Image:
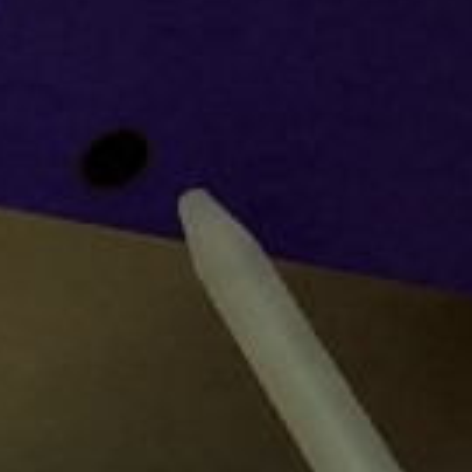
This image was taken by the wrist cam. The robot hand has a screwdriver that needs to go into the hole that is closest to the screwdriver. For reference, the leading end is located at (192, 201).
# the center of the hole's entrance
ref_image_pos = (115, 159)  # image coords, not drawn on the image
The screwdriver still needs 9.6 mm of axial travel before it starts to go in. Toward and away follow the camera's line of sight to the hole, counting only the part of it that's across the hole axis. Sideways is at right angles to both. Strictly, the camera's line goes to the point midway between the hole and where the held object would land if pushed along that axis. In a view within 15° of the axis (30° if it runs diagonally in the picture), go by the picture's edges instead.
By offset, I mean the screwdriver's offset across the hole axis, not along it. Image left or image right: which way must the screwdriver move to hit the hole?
Image left
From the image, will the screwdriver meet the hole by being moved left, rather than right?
Yes
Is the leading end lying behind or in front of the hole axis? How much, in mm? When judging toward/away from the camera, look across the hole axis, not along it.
in front, 2.0 mm
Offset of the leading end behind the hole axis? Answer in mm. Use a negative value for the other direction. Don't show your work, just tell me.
-2.0
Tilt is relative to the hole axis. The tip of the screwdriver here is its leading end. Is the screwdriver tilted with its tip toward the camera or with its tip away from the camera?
It's tilted 2° with its tip toward the camera.
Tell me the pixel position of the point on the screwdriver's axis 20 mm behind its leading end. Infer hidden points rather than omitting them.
(314, 400)
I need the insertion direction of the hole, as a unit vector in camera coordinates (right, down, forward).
[-0.37, -0.50, 0.78]
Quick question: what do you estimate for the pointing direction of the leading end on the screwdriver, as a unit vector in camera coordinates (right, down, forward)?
[-0.38, -0.53, 0.76]
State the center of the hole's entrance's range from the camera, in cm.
17.9 cm
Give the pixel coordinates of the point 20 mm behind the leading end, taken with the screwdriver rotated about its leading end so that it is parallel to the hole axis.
(310, 394)
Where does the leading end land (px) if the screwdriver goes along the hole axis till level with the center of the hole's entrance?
(143, 120)
